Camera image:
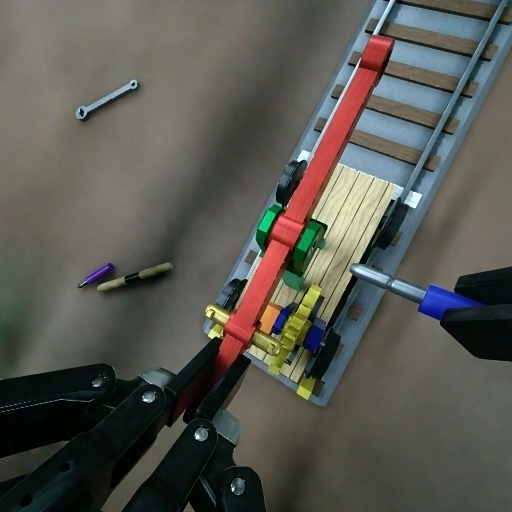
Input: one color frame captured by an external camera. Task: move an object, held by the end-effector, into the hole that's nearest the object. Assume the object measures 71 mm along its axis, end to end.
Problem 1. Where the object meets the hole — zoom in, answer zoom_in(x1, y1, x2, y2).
zoom_in(270, 200, 410, 340)
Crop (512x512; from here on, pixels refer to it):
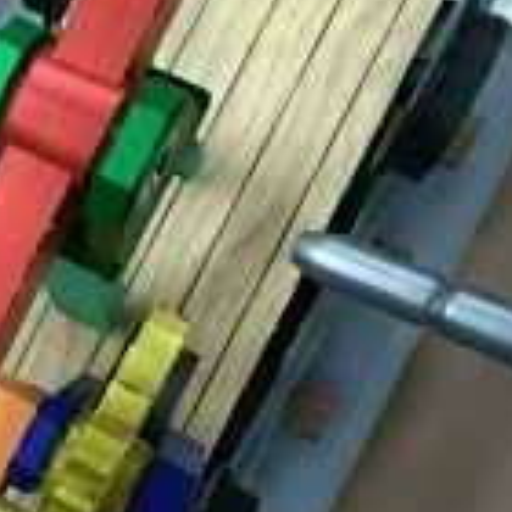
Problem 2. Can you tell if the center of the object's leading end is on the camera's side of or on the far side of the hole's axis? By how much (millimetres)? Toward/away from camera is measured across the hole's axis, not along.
Hard to tell from this view: probably between 4.0 mm to the camera's side and 16.0 mm to the far side. A closer look or another angle would help.
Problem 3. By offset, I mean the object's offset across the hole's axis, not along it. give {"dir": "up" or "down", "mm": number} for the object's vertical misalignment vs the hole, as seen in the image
{"dir": "down", "mm": 1.2}
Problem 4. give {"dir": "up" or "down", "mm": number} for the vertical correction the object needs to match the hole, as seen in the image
{"dir": "up", "mm": 1.2}
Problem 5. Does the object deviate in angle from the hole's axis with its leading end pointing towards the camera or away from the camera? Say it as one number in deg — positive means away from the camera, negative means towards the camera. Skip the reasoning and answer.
14
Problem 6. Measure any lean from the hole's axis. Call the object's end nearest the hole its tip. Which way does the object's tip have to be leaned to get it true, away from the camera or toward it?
Toward
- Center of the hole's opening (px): (157, 169)
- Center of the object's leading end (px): (297, 246)
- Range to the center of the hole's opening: 13.8 cm
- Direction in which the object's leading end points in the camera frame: [-0.79, -0.37, 0.49]
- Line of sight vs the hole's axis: 84 degrees
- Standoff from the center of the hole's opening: 20.2 mm
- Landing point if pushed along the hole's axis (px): (154, 178)
